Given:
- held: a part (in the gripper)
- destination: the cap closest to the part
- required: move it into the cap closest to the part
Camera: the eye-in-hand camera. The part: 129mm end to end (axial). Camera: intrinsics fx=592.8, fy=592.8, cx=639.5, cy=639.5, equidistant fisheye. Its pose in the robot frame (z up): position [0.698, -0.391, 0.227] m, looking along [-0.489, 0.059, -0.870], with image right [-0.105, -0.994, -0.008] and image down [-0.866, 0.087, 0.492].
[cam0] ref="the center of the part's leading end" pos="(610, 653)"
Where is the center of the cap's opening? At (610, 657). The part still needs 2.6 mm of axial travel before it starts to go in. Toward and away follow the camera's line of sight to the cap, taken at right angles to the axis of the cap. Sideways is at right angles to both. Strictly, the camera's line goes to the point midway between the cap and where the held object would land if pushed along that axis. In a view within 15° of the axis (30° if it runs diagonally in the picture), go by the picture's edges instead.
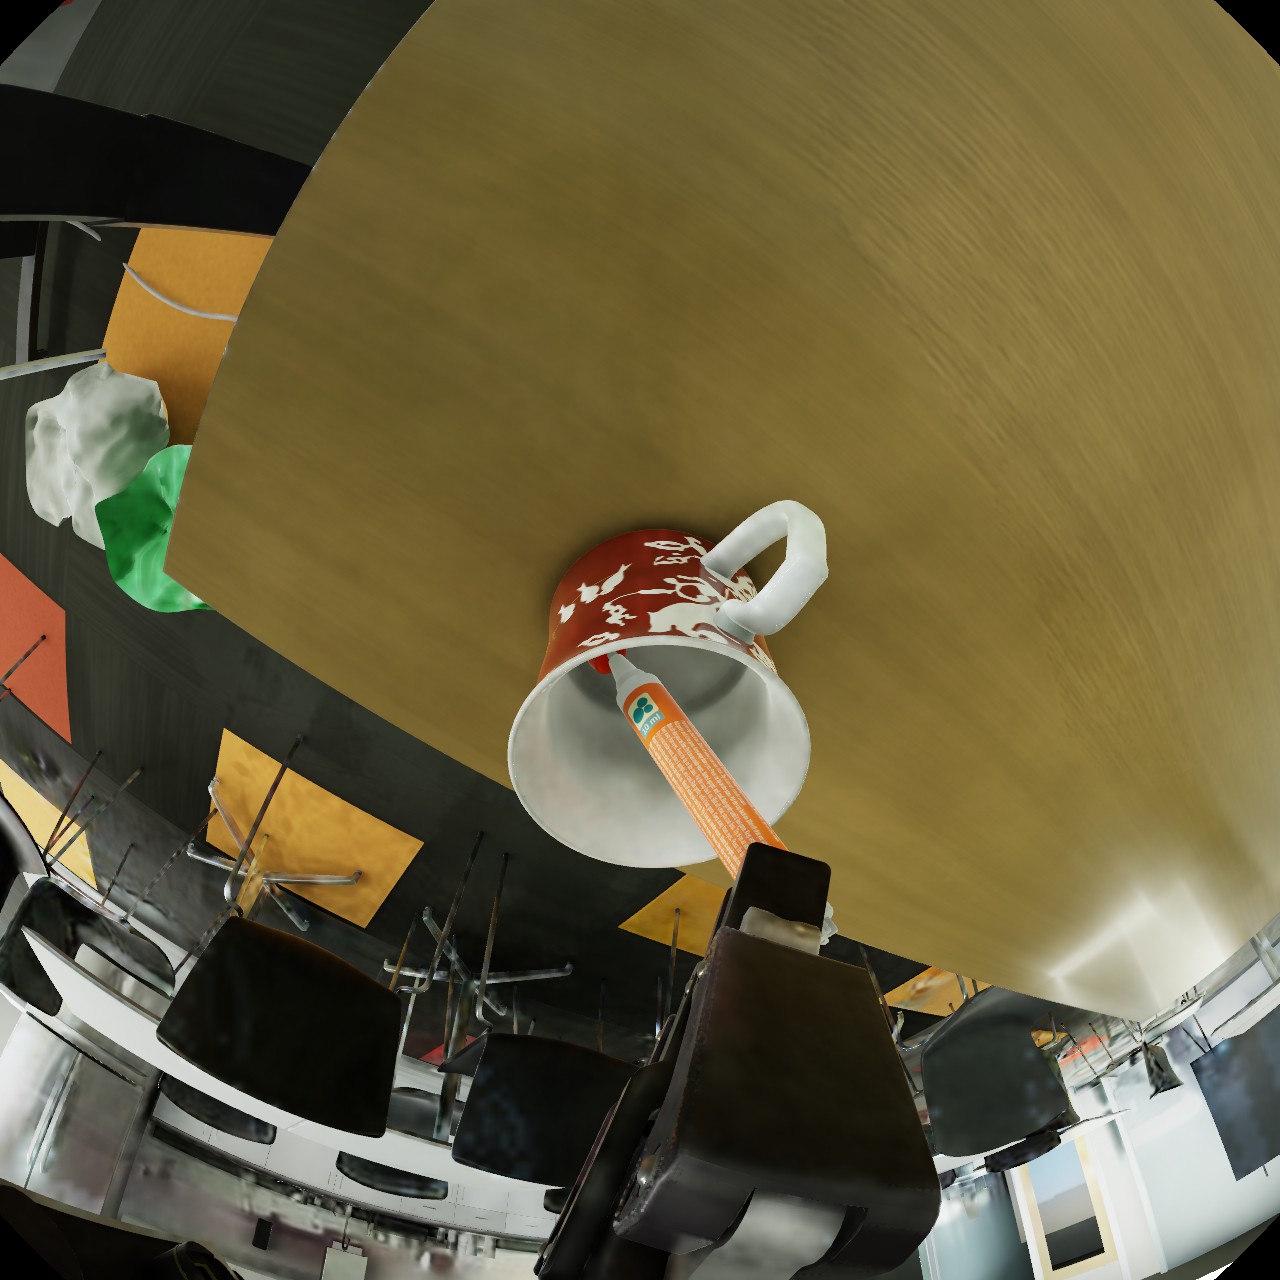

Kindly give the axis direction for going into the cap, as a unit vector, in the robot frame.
[0.15, 0.63, -0.76]
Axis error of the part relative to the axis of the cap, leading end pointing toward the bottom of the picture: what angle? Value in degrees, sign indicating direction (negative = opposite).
-12
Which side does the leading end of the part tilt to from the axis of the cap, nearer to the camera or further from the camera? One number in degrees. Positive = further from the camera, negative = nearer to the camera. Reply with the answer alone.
9
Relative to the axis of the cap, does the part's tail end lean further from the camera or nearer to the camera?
nearer
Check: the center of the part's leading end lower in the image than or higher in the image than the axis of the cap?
higher
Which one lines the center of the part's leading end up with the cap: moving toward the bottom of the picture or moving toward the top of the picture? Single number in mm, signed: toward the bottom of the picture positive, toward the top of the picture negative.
1.2
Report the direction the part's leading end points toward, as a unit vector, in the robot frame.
[0.14, 0.41, -0.90]
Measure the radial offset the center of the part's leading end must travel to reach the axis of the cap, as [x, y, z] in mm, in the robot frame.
[-4.2, -0.9, -1.6]
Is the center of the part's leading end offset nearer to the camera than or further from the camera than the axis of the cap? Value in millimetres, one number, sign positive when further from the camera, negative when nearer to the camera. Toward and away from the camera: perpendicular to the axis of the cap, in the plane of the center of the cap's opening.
-4.4
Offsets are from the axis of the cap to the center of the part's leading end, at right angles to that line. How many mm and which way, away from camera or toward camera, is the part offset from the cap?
4.4 mm toward the camera.
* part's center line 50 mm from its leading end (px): (671, 739)
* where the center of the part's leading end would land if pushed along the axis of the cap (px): (606, 650)
